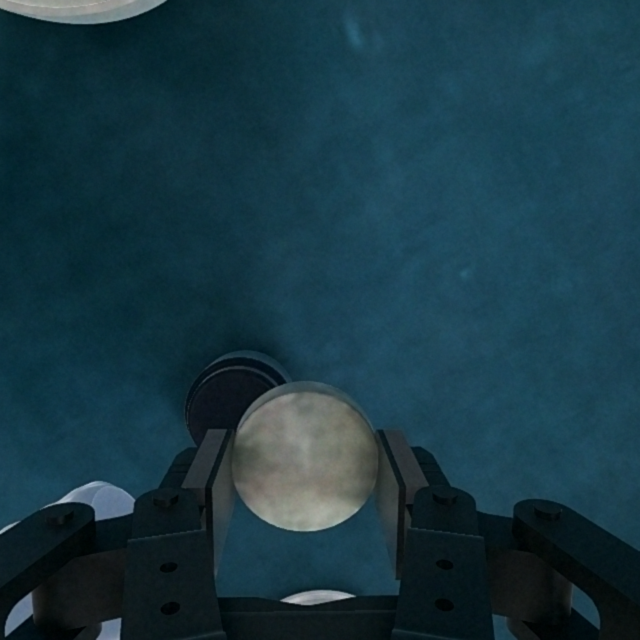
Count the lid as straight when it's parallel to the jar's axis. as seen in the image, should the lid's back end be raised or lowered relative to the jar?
it should be raised.
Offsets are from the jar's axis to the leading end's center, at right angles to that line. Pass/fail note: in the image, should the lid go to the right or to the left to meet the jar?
To the left
